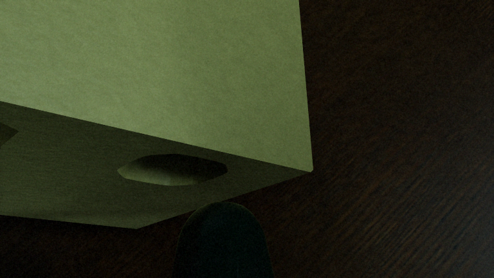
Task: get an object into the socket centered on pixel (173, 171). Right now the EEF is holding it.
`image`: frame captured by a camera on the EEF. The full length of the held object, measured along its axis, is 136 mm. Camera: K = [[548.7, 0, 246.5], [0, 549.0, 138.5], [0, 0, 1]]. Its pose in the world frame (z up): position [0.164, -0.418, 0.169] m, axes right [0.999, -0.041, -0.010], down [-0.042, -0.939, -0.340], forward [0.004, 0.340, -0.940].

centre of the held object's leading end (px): (221, 203)
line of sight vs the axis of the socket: 73°
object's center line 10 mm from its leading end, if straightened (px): (223, 259)
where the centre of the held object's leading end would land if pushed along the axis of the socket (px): (220, 152)
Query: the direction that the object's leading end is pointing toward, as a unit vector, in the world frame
[0.01, 1.00, 0.01]
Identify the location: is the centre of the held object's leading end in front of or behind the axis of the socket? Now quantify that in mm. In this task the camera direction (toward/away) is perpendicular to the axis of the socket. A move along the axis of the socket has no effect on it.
in front, 12.1 mm
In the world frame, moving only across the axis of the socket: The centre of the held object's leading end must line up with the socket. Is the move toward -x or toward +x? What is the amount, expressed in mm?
-x, 10.4 mm
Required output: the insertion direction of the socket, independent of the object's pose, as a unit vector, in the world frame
[0.00, 1.00, 0.00]
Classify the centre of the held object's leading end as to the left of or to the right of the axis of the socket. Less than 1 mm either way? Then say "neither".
right
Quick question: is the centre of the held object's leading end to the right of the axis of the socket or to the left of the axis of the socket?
right
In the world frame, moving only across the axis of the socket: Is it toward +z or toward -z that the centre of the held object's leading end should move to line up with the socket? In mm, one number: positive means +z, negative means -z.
-11.1
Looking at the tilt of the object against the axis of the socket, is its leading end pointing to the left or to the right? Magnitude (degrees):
0°
